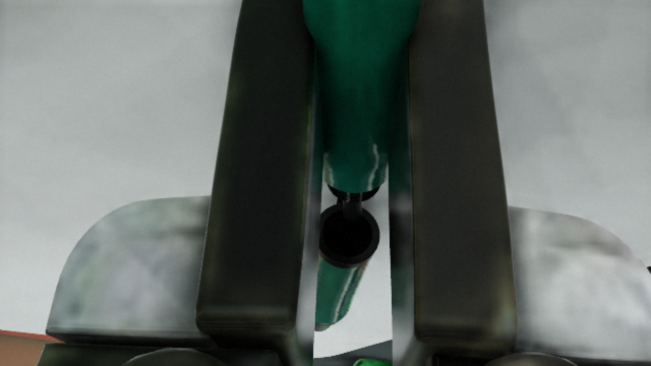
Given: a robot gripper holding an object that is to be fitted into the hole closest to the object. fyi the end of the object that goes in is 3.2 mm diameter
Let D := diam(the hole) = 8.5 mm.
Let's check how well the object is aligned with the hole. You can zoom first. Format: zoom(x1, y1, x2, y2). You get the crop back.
zoom(240, 100, 460, 320)
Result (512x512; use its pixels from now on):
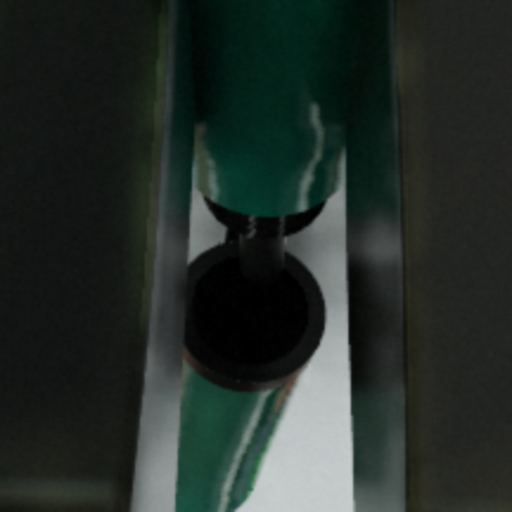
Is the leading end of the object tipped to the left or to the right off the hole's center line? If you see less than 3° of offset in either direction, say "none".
right
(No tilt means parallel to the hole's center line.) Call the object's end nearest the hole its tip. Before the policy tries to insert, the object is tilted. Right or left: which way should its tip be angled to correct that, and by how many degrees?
Left, 5 degrees
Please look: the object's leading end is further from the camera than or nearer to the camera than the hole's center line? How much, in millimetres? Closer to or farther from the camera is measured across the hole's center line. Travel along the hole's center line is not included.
3.4 mm further
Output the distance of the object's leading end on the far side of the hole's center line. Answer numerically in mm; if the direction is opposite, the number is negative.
+3.4
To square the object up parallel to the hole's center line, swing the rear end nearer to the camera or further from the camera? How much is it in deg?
7° further
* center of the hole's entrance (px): (249, 309)
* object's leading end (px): (261, 264)
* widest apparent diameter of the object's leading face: 44 px
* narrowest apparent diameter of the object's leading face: 41 px
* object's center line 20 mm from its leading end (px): (266, 149)
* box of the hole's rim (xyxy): [191, 255, 308, 363]
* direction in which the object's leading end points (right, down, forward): [0.03, 0.39, 0.92]
